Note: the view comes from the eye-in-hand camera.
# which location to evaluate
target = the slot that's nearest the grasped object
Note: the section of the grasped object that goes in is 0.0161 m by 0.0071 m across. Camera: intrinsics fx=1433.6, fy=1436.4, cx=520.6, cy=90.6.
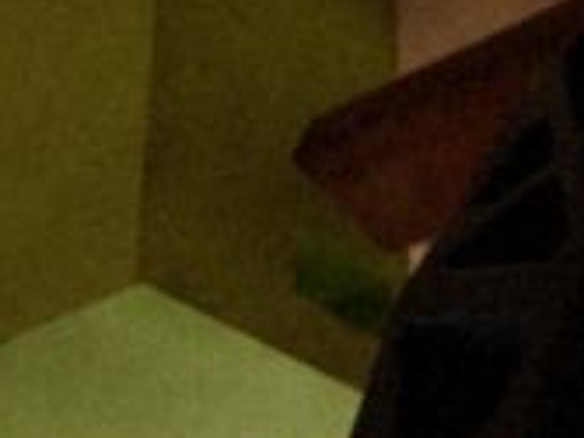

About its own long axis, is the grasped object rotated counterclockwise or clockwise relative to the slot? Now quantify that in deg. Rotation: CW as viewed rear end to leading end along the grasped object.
Clockwise, 22°
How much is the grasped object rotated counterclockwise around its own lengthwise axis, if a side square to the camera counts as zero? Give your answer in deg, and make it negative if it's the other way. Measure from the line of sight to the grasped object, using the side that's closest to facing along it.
31
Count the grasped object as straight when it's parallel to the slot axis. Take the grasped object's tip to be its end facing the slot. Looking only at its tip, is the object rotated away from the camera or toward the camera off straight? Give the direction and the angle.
Away from the camera, 14°
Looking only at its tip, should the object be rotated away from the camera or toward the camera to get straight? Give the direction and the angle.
Toward the camera, 14°
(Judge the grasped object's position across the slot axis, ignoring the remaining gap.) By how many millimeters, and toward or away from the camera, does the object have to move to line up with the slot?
1.2 mm toward the camera.
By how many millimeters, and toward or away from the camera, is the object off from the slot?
1.2 mm away from the camera.
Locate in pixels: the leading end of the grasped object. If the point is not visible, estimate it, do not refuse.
[353, 185]
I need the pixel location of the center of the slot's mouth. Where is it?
[343, 286]
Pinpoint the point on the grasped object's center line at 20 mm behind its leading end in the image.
[487, 129]
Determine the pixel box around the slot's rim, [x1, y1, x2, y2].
[292, 223, 392, 347]
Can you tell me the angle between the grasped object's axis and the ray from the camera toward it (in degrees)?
45°
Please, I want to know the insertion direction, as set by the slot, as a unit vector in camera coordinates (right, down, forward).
[-0.85, 0.37, 0.38]
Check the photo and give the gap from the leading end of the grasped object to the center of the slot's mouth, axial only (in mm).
5.0 mm
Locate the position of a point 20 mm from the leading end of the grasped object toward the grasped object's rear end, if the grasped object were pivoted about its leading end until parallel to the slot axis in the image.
[511, 117]
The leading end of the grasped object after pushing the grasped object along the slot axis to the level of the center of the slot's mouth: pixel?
[316, 201]
